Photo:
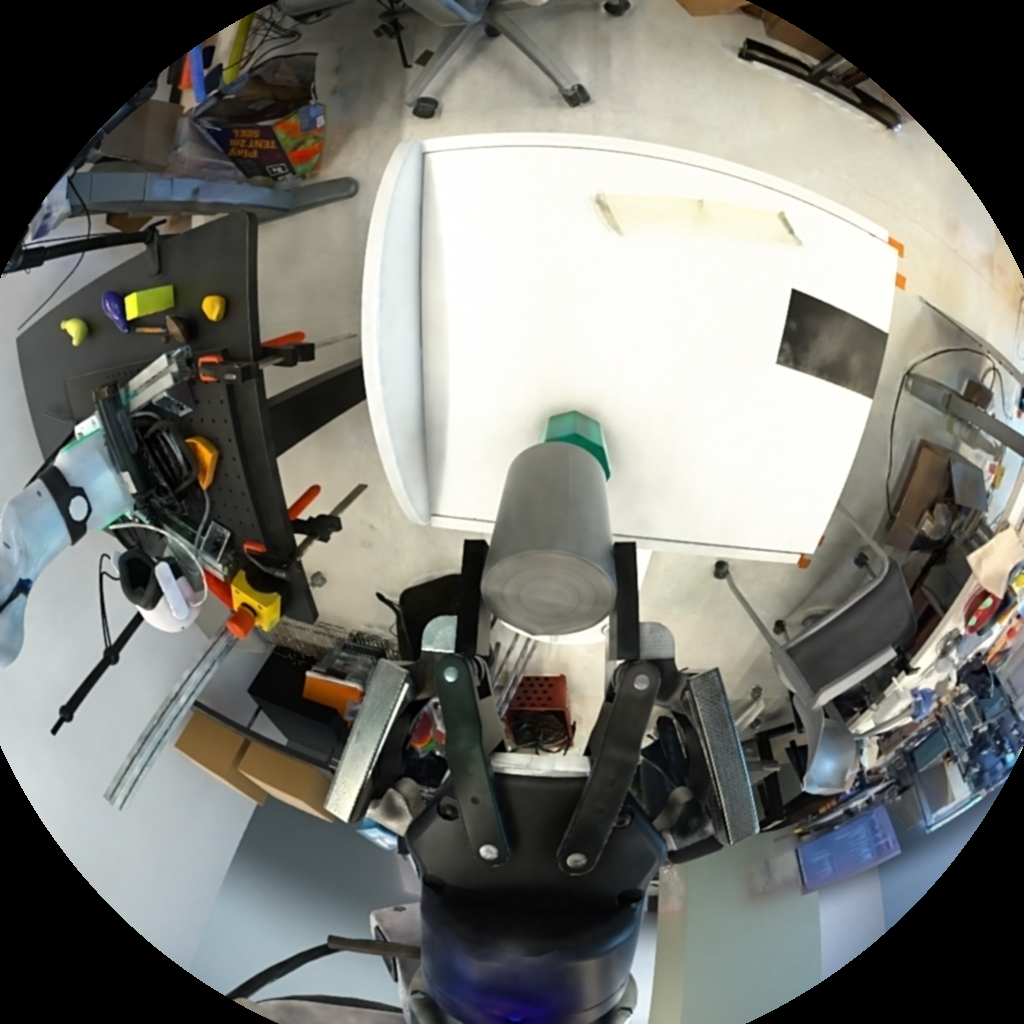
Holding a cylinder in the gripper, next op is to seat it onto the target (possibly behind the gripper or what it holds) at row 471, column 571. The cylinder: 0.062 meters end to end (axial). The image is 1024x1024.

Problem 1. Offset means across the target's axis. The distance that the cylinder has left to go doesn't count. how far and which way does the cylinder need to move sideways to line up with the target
7 mm right
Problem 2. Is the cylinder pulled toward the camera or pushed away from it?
pulled
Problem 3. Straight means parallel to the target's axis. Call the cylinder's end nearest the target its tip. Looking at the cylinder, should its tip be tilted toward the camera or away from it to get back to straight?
away
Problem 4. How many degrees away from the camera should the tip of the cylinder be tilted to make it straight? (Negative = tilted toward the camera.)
8°
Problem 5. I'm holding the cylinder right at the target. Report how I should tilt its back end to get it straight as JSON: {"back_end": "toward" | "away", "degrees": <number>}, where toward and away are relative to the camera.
{"back_end": "toward", "degrees": 8}
